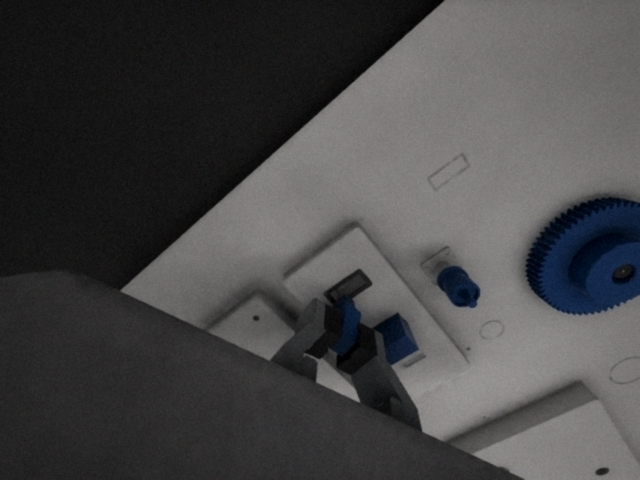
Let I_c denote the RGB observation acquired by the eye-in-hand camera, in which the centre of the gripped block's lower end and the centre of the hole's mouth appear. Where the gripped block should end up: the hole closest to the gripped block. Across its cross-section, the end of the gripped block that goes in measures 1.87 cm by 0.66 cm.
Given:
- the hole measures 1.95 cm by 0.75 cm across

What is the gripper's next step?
Roll the gripped block 10 degrees clockwise, as seen from its back end. Shift the gripped block 6.7 mm right and 9.4 mm toward the camera. Then push it straight in.

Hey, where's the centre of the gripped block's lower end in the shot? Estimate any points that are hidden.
[337, 308]

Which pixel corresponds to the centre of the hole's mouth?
[347, 288]

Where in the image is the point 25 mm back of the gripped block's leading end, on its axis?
[341, 342]

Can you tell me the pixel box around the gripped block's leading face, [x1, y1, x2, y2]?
[321, 293, 354, 322]

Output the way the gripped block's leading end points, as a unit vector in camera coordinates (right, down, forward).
[-0.01, -0.38, 0.92]

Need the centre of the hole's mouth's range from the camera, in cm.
15.1 cm

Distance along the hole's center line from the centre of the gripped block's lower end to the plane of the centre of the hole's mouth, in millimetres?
3.1 mm

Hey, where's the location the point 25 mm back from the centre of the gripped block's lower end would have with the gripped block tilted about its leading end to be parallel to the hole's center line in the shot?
[340, 342]

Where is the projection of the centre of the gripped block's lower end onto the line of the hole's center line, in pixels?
[348, 292]

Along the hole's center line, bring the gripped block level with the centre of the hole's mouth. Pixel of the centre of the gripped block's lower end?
[337, 305]
